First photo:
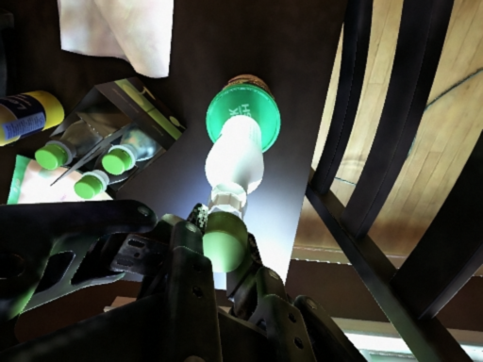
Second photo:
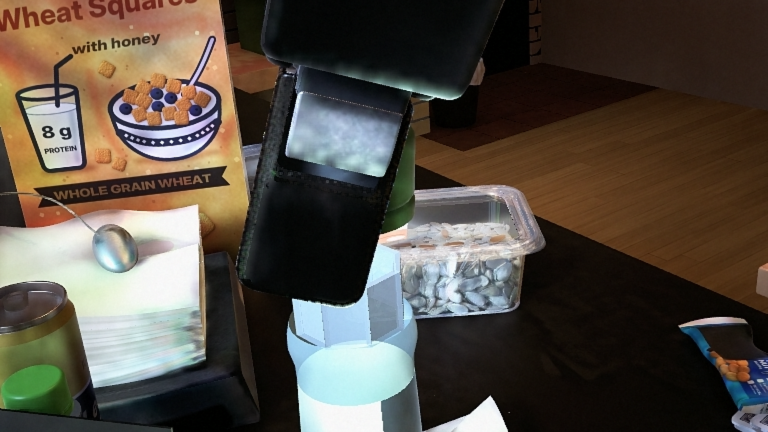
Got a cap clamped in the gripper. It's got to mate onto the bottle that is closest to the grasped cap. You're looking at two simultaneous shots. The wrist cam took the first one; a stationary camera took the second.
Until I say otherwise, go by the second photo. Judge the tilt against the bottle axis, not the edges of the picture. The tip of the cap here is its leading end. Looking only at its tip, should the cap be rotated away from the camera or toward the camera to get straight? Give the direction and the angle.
Away from the camera, 2°
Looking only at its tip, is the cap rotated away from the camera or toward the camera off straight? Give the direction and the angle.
Toward the camera, 2°
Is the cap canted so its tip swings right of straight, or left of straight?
Left
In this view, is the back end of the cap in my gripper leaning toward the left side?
No
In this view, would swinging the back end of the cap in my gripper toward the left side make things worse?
No
